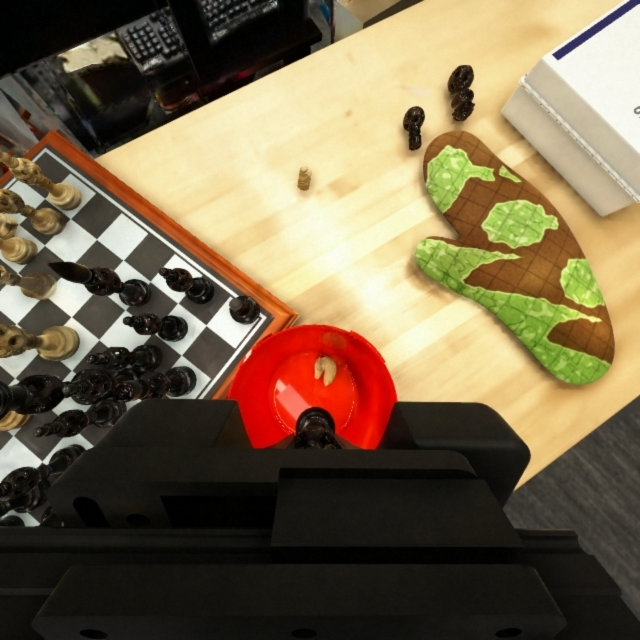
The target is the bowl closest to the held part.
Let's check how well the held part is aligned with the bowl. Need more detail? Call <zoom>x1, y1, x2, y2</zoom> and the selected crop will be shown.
<zoom>150, 250, 510, 610</zoom>
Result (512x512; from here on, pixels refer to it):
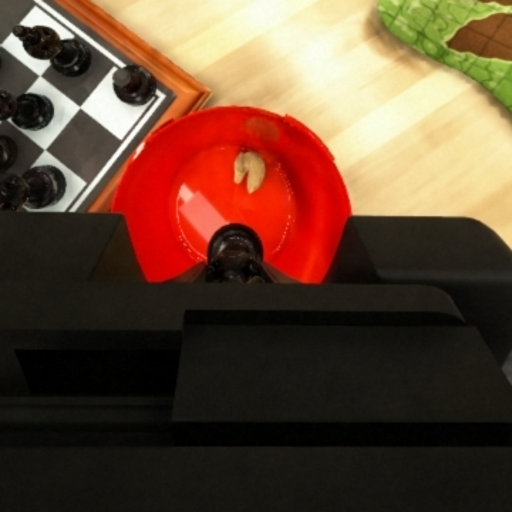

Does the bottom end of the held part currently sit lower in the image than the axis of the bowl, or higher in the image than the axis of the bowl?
lower

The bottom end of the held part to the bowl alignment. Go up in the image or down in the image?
up

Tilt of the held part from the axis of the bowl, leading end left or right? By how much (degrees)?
0°

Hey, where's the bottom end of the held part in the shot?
(235, 252)

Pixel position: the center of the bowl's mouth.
(232, 227)

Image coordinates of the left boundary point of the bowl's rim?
(110, 227)

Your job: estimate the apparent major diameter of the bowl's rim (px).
252 px

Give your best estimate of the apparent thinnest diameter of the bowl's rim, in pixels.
238 px

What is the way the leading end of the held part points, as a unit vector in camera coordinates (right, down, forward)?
[-0.03, 0.16, 0.99]

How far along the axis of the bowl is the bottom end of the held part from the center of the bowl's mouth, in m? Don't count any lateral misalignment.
Unclear from nearly end-on: probably 0.0000 to 0.0100 m. A look from the side would help.

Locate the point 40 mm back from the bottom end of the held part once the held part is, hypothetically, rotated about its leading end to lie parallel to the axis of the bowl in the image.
(235, 279)

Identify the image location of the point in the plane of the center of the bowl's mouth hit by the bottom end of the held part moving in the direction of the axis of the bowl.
(235, 250)
